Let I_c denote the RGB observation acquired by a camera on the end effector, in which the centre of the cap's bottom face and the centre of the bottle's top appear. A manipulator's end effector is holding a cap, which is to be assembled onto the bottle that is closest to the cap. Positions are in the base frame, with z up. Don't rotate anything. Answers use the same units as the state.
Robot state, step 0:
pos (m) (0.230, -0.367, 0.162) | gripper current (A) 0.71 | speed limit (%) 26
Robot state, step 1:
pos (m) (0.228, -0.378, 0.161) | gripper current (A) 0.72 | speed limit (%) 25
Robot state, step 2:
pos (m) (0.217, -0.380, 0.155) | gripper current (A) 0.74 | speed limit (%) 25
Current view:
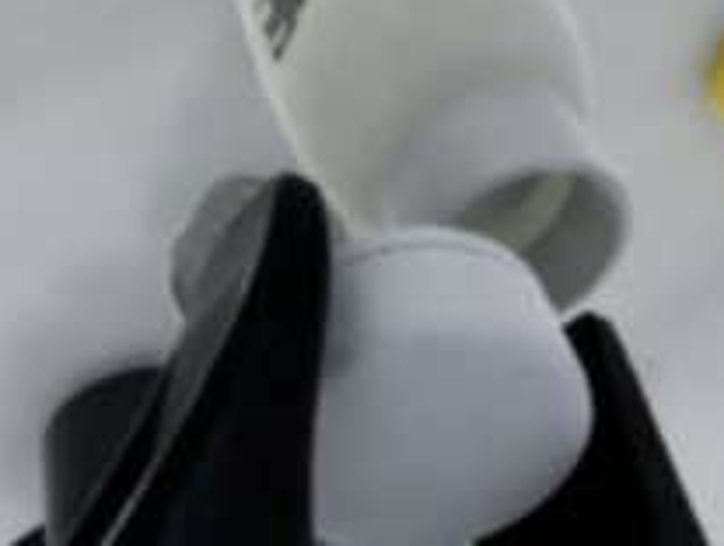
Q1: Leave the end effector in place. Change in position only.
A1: (0.000, 0.000, 0.000)
